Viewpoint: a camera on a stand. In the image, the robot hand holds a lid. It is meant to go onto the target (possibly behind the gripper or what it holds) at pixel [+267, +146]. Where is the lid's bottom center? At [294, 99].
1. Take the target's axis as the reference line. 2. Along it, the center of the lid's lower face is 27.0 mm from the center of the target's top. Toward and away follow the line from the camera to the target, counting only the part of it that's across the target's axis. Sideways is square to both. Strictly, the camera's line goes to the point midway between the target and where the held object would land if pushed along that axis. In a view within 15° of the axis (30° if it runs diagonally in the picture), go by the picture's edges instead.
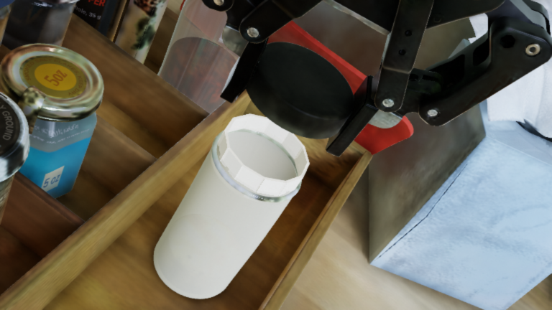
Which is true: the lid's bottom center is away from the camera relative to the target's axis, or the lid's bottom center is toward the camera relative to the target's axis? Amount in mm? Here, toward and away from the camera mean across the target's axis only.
Away, 6 mm
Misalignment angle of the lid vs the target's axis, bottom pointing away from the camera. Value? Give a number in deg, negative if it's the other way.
0
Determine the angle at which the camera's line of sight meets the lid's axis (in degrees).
57°
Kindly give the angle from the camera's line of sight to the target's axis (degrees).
52°
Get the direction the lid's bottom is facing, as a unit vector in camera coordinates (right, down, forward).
[-0.43, 0.65, 0.62]
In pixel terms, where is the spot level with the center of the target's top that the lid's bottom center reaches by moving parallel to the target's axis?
[269, 138]
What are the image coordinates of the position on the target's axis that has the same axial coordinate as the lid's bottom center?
[292, 107]
